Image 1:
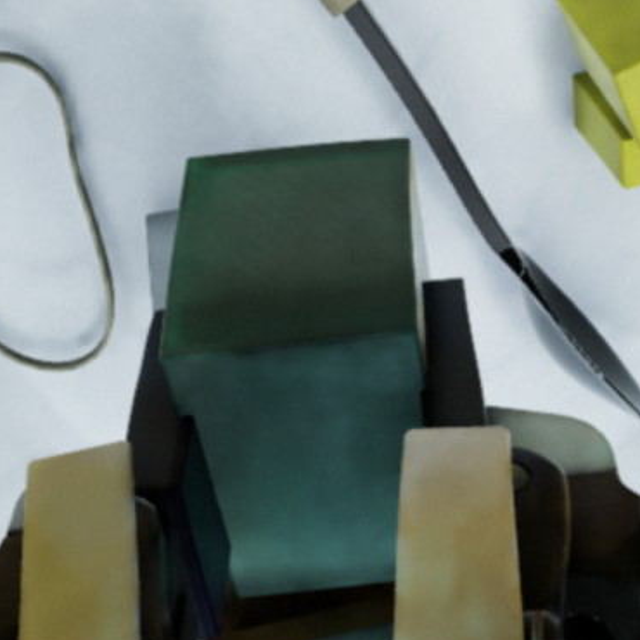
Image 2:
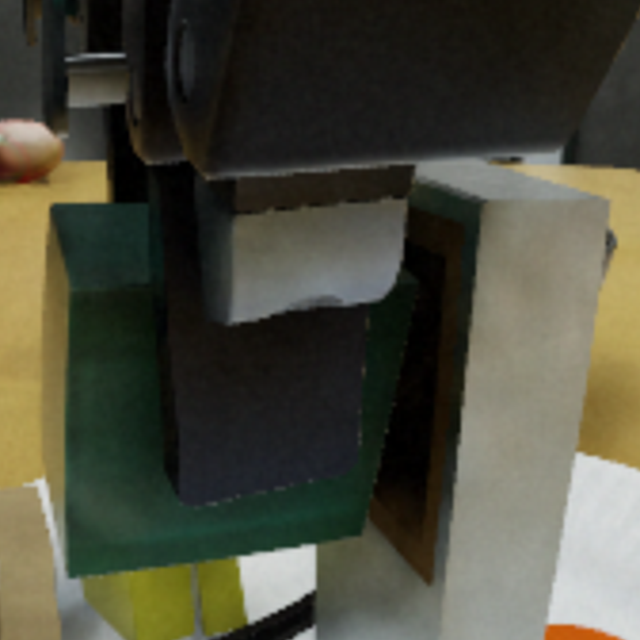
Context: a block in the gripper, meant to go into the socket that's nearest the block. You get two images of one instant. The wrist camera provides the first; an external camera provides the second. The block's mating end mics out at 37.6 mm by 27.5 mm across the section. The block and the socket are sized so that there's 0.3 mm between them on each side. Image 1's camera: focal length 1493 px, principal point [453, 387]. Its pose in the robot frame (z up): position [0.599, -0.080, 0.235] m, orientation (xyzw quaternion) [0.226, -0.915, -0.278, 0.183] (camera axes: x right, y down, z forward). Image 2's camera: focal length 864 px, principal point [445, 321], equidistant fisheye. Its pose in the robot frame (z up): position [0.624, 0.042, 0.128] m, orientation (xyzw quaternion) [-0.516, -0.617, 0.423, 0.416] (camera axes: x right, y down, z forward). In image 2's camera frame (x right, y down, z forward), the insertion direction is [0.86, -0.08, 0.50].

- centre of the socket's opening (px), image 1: [323, 505]
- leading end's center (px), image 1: [345, 483]
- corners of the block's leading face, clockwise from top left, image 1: [252, 397], [444, 378], [454, 582], [233, 603]
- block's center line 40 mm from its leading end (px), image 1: [292, 237]
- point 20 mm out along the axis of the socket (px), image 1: [300, 387]
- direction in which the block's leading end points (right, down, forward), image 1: [0.10, 0.74, 0.67]
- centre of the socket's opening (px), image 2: [382, 372]
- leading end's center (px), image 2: [350, 365]
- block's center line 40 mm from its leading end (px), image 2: [50, 383]
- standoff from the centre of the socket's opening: 3.1 mm
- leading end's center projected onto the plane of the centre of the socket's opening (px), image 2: [371, 363]
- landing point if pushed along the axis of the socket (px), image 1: [348, 500]
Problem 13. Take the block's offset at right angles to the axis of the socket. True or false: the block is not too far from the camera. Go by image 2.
False
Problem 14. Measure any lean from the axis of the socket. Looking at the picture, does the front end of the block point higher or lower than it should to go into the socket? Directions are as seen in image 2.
lower
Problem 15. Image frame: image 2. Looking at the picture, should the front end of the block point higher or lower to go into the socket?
higher
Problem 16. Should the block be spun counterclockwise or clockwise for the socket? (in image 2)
Counterclockwise
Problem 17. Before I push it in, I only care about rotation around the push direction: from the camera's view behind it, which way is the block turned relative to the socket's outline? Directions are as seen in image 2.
Clockwise
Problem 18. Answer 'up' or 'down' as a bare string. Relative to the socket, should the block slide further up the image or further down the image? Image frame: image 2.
down
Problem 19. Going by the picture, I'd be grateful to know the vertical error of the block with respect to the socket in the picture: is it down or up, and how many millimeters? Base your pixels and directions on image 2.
Up, 1.4 mm
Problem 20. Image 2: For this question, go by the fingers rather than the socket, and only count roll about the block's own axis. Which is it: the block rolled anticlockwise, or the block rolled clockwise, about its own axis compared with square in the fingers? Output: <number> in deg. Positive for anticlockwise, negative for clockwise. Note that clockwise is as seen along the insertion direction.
-2
